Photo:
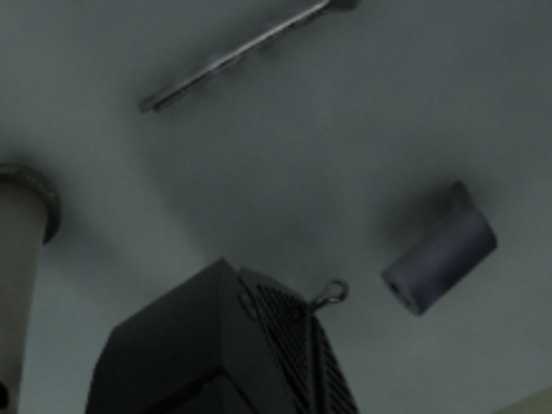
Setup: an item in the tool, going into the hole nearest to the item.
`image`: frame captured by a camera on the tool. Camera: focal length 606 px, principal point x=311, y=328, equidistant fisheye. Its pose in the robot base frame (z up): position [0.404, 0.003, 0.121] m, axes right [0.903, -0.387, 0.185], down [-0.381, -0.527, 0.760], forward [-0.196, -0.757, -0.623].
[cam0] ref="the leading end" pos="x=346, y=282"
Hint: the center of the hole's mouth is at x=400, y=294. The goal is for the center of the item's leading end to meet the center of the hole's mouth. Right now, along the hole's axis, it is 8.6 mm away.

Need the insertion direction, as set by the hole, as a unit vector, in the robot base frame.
[0.92, 0.00, -0.39]

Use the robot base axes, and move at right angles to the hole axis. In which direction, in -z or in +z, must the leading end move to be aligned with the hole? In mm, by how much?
+z, 7.9 mm

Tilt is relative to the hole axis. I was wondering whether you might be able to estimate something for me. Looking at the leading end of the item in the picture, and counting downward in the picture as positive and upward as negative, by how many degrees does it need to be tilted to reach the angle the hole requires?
-6°

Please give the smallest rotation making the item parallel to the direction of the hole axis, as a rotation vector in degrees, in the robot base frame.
[1, 5, 3]

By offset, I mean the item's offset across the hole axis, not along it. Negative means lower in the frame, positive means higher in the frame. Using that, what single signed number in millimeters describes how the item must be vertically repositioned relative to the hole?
-11.2 mm

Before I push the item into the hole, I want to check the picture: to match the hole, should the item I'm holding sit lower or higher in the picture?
lower

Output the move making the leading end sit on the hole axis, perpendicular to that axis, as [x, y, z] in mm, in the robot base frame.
[3.4, -7.1, 7.9]

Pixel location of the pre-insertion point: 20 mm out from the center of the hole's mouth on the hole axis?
x=341, y=345

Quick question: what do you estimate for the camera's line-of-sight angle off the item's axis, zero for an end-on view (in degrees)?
82 degrees

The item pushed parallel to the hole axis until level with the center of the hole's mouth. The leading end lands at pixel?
x=371, y=261
